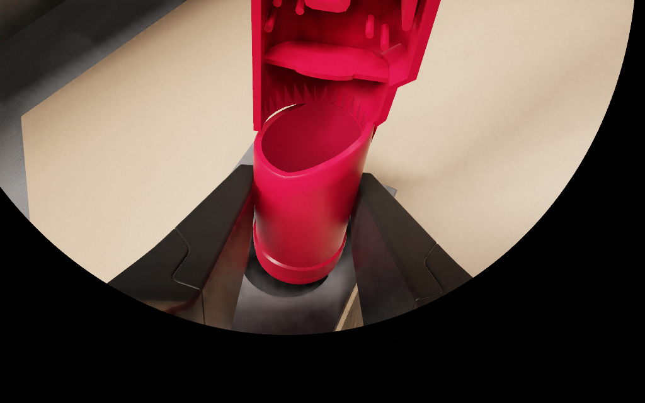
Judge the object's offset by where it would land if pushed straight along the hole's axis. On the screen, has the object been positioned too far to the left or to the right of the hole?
It has been positioned too far to the right.
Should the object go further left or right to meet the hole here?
left
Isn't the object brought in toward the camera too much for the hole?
No
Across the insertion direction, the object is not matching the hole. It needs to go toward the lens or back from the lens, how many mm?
Toward the lens, 2.3 mm.
